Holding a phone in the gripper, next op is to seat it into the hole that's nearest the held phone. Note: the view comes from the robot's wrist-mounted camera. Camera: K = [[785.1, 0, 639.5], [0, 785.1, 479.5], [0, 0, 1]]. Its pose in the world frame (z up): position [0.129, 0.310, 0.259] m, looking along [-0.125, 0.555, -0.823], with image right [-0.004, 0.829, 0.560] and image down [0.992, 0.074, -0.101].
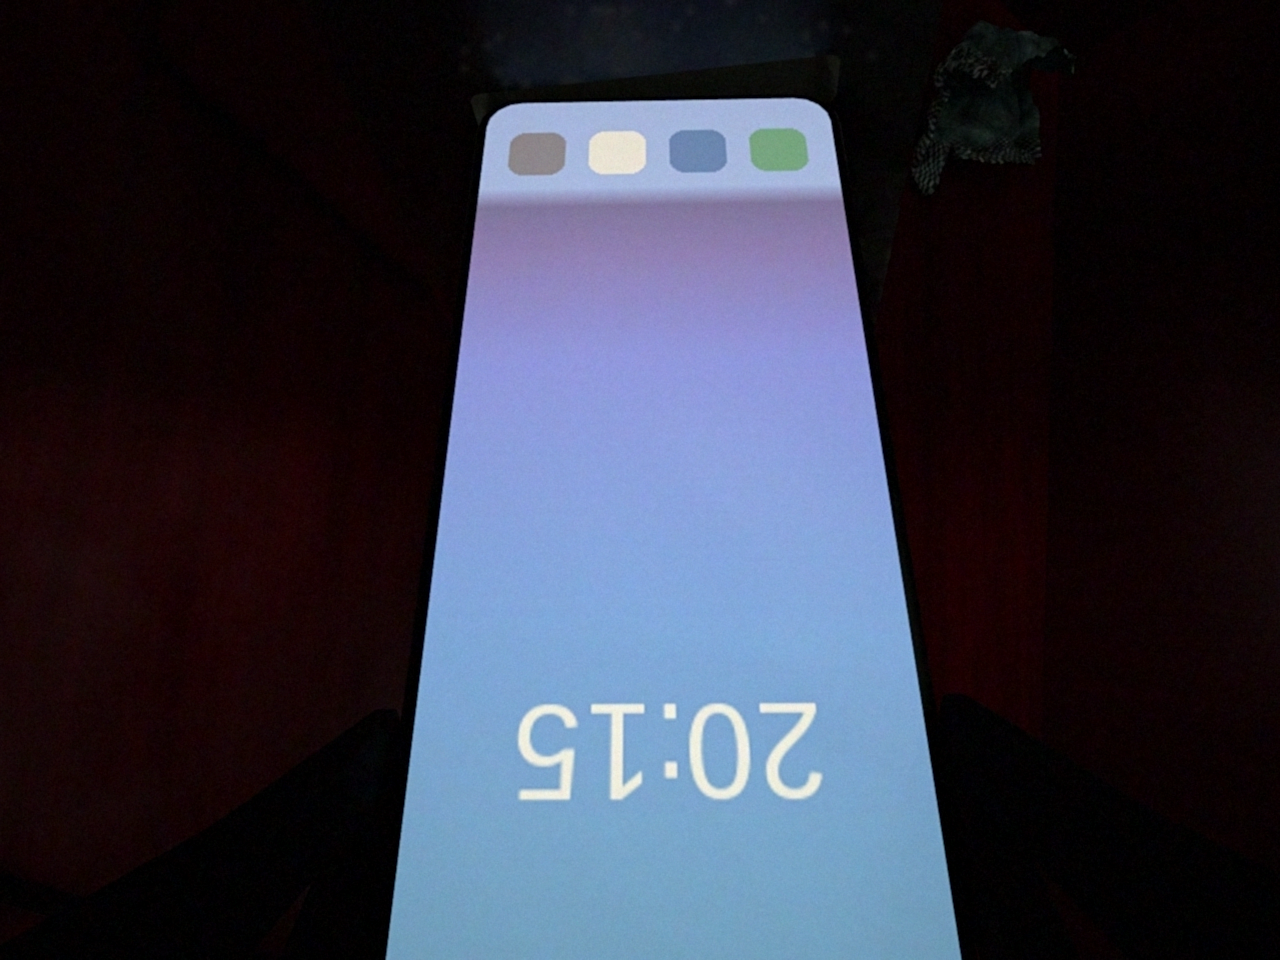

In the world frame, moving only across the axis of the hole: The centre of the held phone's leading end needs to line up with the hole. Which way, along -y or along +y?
-y

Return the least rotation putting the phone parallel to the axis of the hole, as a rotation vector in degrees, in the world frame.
[0, -4, -2]

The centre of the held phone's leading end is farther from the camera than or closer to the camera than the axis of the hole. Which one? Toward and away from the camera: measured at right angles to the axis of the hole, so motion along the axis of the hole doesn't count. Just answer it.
farther

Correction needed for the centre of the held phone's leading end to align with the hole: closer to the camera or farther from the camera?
closer

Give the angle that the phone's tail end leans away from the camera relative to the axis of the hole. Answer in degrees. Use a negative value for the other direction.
5

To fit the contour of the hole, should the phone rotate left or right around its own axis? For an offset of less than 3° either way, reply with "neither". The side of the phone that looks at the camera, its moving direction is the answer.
left

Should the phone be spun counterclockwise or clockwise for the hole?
Counterclockwise

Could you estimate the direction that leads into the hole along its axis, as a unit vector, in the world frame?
[-0.92, 0.22, -0.34]

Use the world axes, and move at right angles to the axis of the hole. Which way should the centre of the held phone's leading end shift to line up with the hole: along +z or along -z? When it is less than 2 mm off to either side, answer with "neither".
neither

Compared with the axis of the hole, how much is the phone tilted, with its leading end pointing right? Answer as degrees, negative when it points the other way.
1
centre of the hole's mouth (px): (653, 98)
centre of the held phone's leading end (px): (657, 110)
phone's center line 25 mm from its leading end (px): (658, 195)
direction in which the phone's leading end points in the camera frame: [0.00, -0.90, 0.44]

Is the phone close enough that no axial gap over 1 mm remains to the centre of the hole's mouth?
yes
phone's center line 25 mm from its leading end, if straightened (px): (659, 187)
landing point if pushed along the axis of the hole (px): (657, 108)
